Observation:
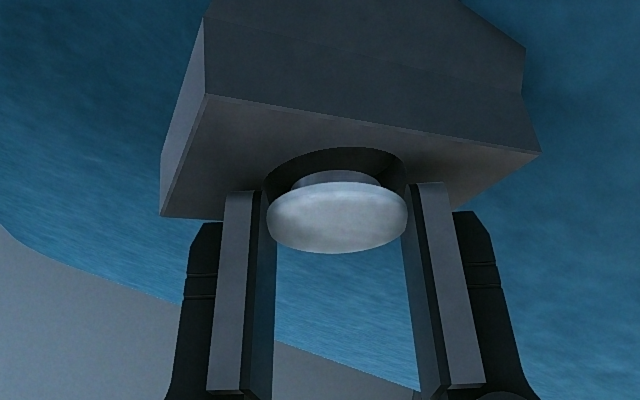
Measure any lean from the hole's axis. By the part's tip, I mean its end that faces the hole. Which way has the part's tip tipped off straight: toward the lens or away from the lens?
Away from the lens, by 2°.

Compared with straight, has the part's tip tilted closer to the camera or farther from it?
Farther from the camera.

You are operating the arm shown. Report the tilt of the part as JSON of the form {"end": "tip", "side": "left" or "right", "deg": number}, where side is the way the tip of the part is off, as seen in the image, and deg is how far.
{"end": "tip", "side": "right", "deg": 5}
